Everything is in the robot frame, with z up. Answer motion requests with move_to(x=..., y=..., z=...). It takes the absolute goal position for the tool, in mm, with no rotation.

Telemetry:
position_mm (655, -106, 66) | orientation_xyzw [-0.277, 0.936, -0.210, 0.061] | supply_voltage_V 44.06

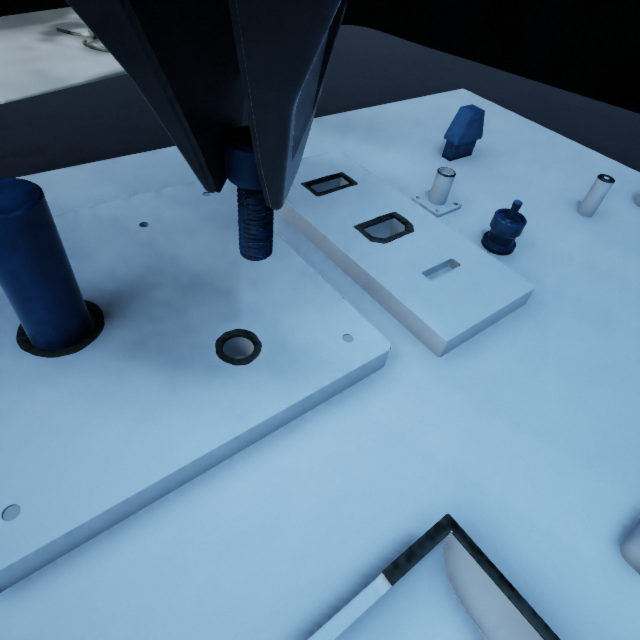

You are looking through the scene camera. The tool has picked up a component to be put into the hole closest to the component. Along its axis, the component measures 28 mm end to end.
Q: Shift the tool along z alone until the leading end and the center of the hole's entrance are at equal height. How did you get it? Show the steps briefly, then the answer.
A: Now at (655, -106, 66)
Move by (0, 0, -31)
x: 655 + 0 = 655
y: -106 + 0 = -106
z: 66 - 31 = 35
Answer: move_to(x=655, y=-106, z=35)
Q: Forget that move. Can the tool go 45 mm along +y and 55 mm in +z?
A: move_to(x=655, y=-61, z=121)
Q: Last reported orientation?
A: [-0.277, 0.936, -0.210, 0.061]
